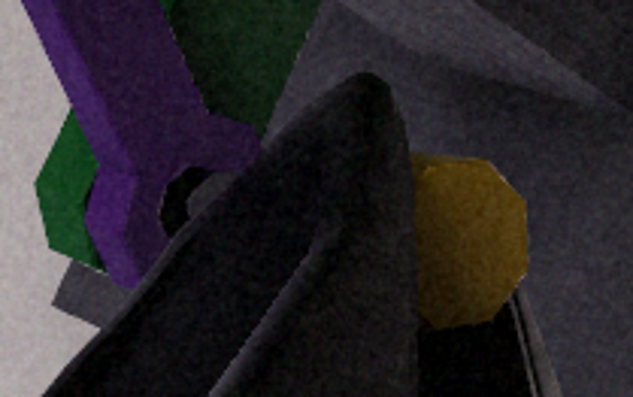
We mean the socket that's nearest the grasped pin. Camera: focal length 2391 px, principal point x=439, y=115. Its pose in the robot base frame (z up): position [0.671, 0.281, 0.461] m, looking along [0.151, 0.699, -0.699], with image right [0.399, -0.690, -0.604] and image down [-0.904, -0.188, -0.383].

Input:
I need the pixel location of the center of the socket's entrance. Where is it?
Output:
x=202, y=209
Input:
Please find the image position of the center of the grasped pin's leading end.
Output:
x=198, y=204
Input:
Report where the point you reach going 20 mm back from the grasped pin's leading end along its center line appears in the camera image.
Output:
x=310, y=221
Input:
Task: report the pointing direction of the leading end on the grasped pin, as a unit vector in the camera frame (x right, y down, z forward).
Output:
[-0.56, -0.04, 0.83]
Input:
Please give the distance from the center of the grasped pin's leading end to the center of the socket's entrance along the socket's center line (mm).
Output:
4
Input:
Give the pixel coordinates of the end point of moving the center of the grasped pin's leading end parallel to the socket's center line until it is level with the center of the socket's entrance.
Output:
x=172, y=195
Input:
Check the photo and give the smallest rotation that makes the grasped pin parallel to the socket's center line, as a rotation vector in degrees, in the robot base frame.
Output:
[13, 0, -4]
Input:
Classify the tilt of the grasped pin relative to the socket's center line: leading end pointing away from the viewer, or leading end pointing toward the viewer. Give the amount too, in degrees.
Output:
13° away
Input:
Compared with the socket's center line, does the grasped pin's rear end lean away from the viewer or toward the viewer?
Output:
Toward
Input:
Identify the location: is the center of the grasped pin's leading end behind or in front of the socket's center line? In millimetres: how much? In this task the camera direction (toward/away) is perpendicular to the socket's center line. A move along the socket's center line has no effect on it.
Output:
4 mm in front
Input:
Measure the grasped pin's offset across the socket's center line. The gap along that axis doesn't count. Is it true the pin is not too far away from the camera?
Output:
Yes
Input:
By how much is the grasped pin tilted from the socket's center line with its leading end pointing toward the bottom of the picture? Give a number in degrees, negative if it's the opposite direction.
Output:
5
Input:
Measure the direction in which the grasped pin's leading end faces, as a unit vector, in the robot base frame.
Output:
[-0.06, 0.97, -0.22]
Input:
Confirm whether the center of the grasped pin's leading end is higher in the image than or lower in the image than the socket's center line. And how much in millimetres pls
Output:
0 mm
